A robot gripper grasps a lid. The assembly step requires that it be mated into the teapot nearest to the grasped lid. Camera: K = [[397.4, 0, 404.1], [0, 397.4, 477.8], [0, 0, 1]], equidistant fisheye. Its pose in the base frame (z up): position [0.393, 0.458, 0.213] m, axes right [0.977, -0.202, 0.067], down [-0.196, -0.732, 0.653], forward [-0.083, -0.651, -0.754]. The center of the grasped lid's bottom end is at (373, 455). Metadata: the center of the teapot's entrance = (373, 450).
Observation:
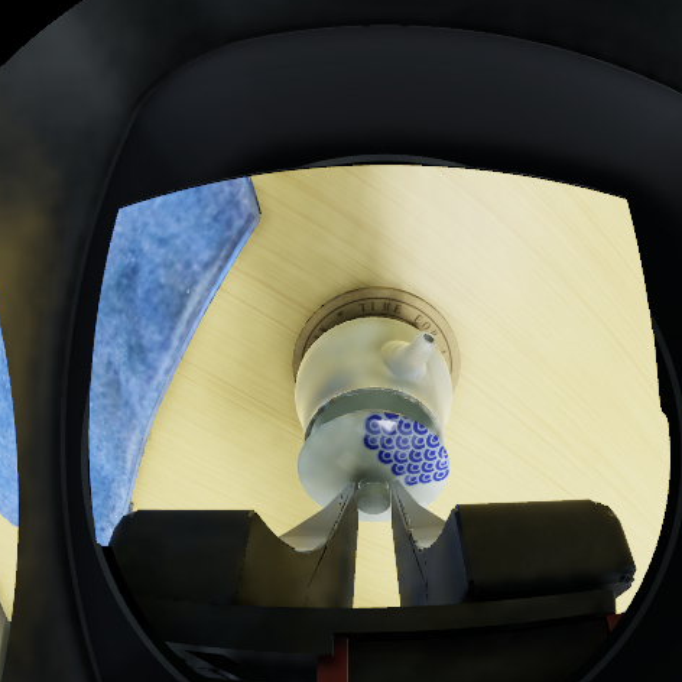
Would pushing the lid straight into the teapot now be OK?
Not yet. Tilt the lid's back end 5 deg toward the camera, pivoting on its leading end. Then push it straight in.
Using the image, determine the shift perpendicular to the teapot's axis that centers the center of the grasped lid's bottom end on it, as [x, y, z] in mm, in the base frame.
[0.1, 0.0, 0.0]
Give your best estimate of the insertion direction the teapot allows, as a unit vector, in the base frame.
[0.00, 0.00, -1.00]
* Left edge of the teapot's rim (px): (308, 451)
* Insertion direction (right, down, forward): [-0.07, -0.65, 0.75]
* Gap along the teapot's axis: 0.38 cm
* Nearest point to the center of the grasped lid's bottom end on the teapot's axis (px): (373, 455)
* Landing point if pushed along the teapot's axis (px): (373, 450)
